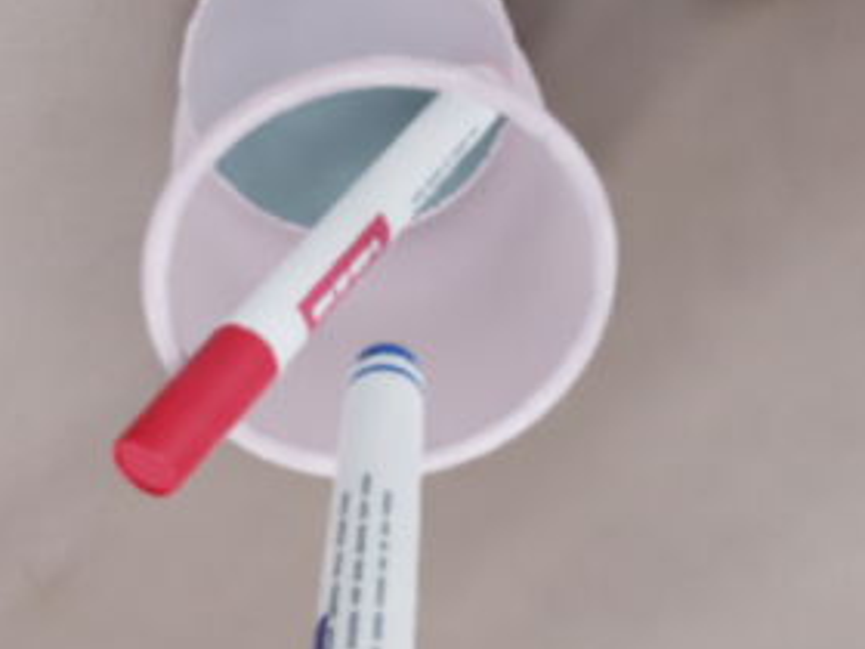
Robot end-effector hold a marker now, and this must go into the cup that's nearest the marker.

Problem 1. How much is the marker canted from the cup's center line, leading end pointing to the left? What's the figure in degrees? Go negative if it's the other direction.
-8

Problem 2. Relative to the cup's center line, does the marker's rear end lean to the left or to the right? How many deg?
left, 8 degrees

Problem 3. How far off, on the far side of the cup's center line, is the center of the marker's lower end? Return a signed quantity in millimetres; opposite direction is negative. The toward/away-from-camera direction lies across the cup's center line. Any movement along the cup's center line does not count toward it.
+2

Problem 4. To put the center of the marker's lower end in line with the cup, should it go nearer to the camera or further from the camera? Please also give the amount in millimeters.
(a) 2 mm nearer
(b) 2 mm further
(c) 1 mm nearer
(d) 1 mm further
a

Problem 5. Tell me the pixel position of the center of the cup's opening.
[383, 294]

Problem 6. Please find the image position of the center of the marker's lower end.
[386, 369]

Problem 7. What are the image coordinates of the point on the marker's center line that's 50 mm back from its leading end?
[371, 559]

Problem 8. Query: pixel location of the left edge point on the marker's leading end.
[354, 372]

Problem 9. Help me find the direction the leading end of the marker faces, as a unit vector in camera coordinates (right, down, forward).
[0.05, -0.63, 0.77]

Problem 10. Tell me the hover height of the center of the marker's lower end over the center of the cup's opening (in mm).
22 mm

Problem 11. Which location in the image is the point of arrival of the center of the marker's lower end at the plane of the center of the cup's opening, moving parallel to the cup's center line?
[375, 305]

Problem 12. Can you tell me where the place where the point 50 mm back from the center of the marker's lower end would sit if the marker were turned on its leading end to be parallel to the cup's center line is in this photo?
[419, 553]
